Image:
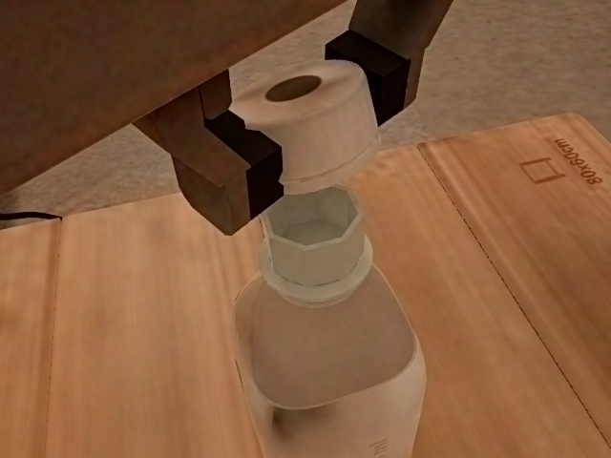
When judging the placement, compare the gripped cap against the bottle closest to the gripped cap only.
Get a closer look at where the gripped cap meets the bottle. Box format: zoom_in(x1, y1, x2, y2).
zoom_in(210, 40, 500, 330)
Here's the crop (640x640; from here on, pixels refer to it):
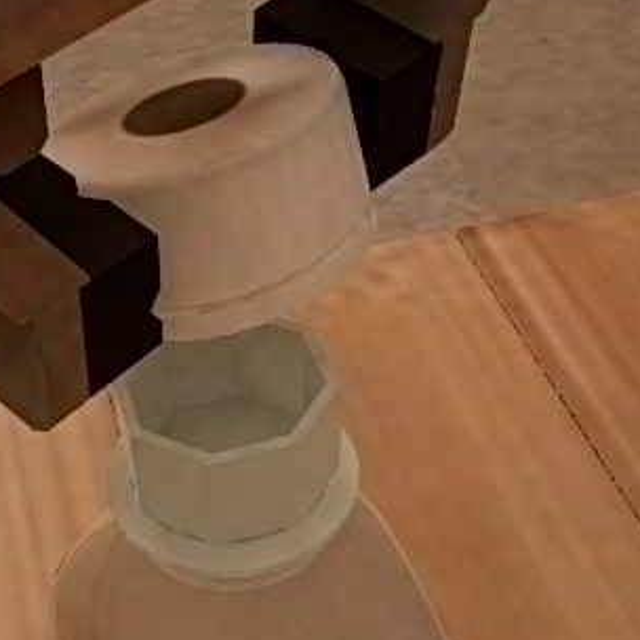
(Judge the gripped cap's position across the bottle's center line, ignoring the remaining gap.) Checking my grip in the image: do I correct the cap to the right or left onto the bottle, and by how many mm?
Left, 1.8 mm
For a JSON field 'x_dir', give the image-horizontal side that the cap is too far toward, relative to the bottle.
right
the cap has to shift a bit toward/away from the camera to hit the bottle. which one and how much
toward, 1.2 mm
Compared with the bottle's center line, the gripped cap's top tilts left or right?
Left
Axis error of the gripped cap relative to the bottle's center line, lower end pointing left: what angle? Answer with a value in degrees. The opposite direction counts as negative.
-12
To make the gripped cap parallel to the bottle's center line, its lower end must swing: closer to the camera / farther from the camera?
Farther
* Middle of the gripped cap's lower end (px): (230, 258)
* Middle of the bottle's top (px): (223, 378)
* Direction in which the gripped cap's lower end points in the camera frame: [0.27, 0.79, 0.55]
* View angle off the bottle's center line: 46°
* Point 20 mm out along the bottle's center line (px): (211, 238)
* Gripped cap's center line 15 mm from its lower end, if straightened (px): (221, 137)
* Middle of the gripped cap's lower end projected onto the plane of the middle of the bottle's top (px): (238, 370)
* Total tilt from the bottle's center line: 16°
